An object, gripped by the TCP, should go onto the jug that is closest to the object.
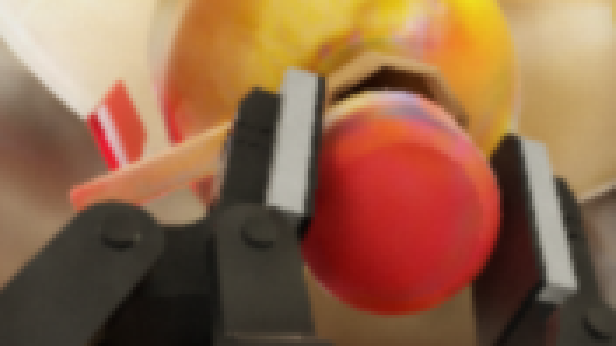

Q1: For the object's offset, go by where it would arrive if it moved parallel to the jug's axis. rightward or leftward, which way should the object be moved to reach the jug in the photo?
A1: rightward
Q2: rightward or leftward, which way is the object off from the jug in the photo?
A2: leftward
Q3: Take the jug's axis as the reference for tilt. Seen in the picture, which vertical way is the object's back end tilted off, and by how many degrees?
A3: Down, 6.8°
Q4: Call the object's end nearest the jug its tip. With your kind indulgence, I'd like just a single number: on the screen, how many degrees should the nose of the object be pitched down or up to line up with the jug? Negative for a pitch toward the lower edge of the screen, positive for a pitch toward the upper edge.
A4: -6.8°
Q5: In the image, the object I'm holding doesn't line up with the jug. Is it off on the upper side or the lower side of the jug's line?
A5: lower
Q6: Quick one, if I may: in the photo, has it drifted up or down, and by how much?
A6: Down, 7.8 mm
